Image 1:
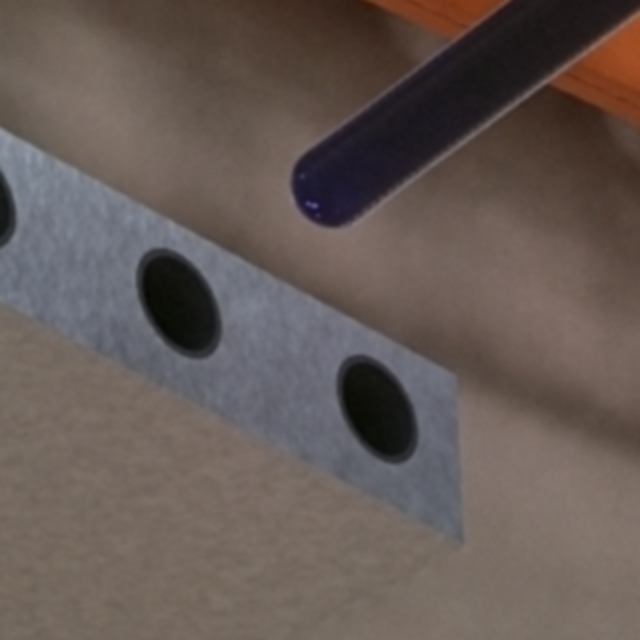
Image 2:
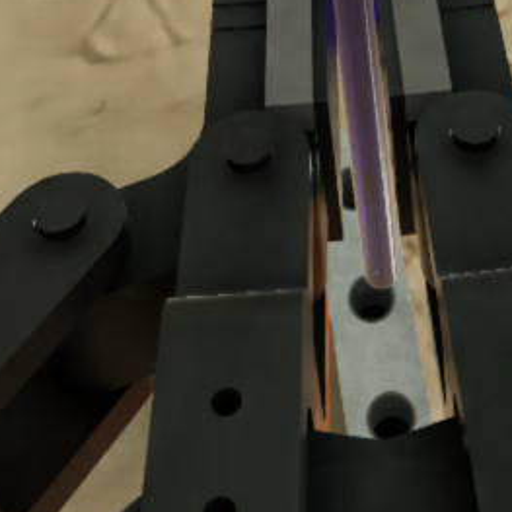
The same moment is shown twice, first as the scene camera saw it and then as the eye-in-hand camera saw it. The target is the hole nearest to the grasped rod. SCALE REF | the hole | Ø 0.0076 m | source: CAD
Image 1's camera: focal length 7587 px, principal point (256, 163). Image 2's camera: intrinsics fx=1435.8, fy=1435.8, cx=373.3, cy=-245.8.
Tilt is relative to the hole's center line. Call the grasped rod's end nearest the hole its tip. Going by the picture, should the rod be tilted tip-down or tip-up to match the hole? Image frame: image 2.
tip-up

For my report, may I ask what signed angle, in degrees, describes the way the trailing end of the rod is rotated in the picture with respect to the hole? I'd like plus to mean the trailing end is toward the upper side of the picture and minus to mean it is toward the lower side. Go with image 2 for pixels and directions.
+8°

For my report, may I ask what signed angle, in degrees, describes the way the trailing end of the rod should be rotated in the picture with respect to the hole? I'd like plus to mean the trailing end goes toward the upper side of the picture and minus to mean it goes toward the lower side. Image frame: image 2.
-8°

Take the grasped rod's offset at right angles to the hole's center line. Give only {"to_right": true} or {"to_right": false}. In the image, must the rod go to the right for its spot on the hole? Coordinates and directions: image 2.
{"to_right": false}

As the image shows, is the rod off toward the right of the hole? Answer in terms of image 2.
Yes

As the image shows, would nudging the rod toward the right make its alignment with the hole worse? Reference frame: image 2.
Yes
